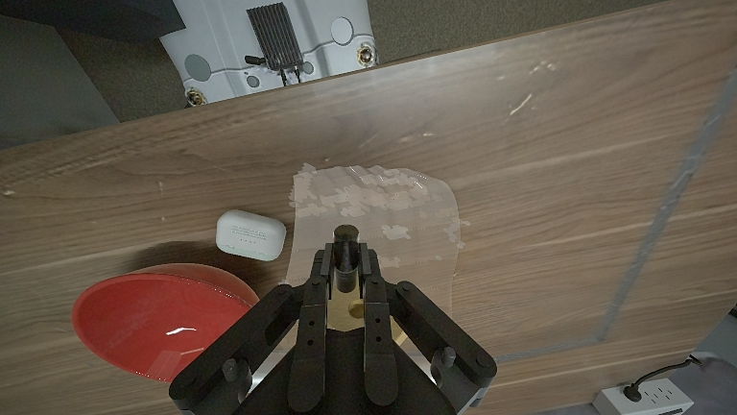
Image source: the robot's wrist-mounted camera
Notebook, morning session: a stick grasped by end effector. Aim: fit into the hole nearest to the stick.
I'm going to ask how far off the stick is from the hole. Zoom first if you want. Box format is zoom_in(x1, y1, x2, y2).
zoom_in(280, 200, 430, 350)
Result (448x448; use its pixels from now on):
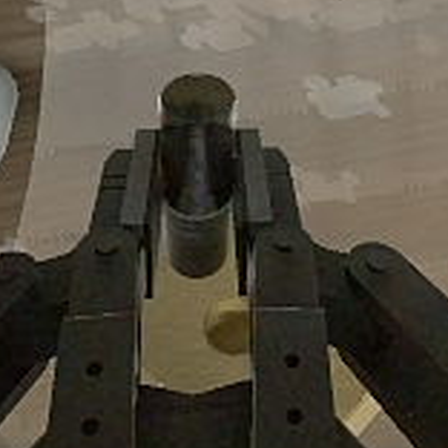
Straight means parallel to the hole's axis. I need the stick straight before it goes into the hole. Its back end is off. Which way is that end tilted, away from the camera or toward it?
Toward the camera.
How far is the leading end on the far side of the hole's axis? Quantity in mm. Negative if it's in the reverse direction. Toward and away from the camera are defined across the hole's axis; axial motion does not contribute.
-0.5
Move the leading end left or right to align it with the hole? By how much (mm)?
12.6 mm right
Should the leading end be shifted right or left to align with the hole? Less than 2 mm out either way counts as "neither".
right
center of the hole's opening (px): [234, 326]
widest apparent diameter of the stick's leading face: 62 px
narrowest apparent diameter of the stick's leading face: 54 px
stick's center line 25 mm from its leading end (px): [197, 197]
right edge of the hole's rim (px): [266, 327]
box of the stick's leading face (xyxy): [166, 226, 228, 280]
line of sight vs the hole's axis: 38°
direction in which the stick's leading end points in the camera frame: [-0.06, 0.80, 0.59]
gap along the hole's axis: 31.8 mm
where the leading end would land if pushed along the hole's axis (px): [194, 326]
